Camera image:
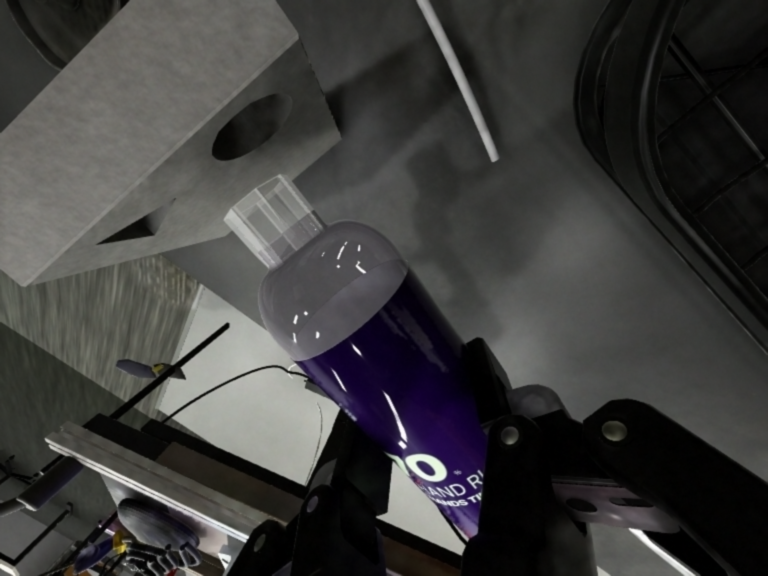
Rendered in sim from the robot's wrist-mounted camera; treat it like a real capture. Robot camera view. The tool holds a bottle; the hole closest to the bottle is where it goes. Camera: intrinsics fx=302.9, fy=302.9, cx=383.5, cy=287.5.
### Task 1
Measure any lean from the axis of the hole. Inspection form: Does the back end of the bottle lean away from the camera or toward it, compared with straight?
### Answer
The back end leans 3° away from the camera.
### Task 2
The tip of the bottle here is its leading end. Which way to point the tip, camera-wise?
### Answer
Away from the camera.
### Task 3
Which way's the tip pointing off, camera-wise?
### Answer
Toward the camera.
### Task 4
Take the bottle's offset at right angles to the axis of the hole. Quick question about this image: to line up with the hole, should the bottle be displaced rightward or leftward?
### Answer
It should be displaced rightward.
